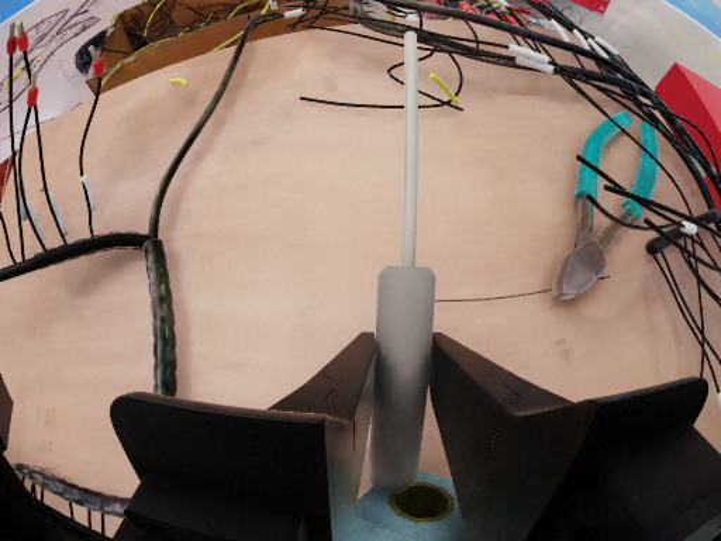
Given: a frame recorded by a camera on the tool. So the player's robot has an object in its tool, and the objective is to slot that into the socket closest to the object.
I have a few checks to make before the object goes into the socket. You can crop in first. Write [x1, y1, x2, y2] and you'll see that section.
[240, 261, 520, 541]
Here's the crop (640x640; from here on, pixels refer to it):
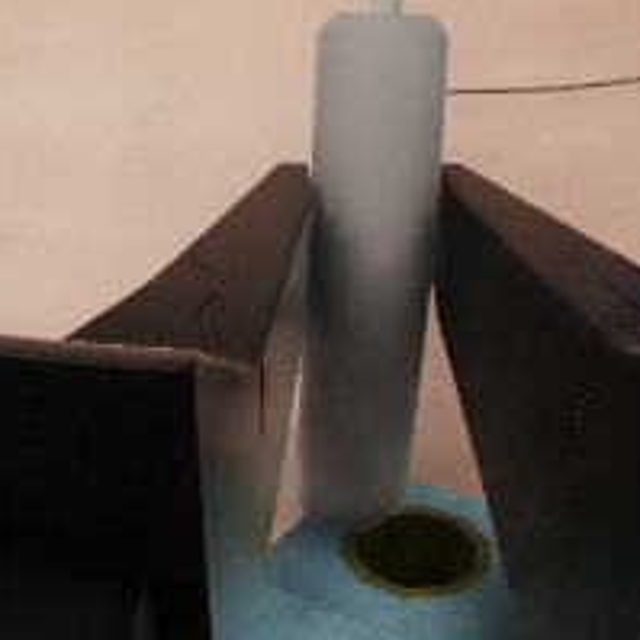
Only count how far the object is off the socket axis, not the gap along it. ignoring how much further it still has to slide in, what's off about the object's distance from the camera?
it's too far
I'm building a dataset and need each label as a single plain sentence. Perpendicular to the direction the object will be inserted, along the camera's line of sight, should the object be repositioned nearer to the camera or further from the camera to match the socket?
It should be repositioned nearer to the camera.
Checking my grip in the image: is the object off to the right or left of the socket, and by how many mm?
Left, 11 mm
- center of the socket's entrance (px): (416, 548)
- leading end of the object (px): (349, 506)
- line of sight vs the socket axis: 50°
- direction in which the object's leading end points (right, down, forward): [-0.04, 1.00, 0.05]
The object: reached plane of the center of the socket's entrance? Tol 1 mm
yes
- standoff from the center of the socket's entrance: 0 mm
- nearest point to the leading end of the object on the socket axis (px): (416, 546)
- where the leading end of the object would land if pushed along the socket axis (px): (348, 508)
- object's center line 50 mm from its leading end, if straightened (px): (381, 194)
